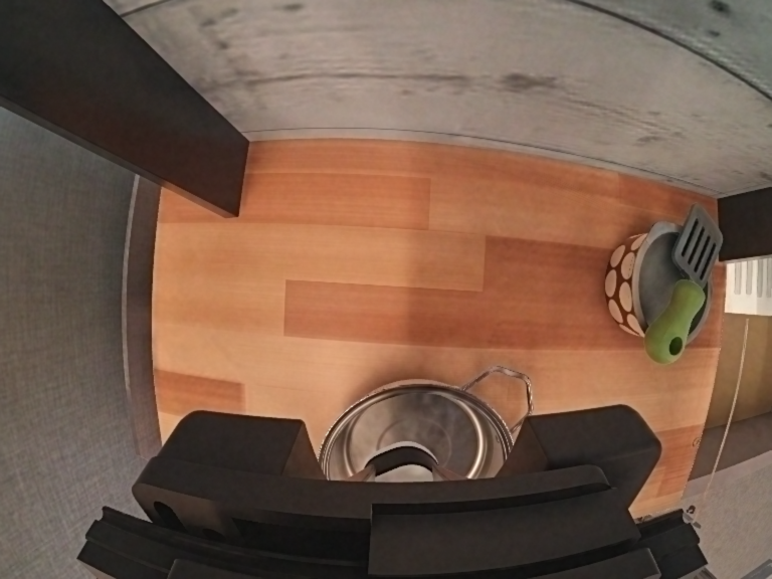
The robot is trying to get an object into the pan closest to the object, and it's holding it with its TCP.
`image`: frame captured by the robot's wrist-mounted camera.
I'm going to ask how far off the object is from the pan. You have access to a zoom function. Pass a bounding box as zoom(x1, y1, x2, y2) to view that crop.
zoom(170, 149, 600, 579)
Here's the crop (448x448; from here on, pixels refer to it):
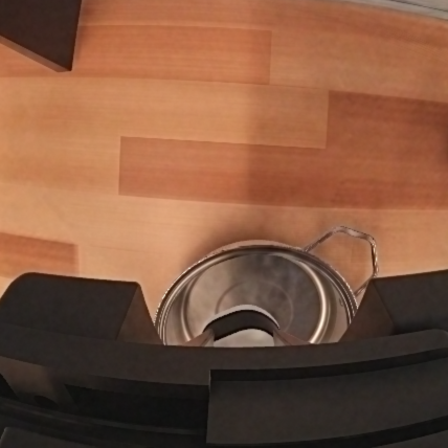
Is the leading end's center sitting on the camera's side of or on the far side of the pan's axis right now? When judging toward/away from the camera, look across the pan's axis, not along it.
camera's side
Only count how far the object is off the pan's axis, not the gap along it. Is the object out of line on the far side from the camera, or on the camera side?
On the camera side, 5.4 mm.
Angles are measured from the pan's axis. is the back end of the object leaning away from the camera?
no
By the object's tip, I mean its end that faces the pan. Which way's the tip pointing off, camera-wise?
Away from the camera.
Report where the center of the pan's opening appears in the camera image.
[258, 342]
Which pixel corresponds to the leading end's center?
[241, 336]
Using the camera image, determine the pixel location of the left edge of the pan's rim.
[156, 348]
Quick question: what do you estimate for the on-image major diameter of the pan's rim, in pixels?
204 px
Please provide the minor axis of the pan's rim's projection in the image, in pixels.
167 px
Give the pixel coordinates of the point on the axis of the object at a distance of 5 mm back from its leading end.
[241, 341]
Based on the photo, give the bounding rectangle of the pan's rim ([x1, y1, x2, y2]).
[155, 246, 358, 415]
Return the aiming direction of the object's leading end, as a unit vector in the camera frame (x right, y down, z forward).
[0.01, 0.02, 1.00]
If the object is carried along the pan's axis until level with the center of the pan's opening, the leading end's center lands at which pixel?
[240, 334]
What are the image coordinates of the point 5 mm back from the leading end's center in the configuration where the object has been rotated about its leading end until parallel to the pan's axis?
[241, 342]
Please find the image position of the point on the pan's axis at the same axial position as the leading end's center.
[258, 344]
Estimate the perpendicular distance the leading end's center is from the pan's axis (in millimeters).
9.4 mm
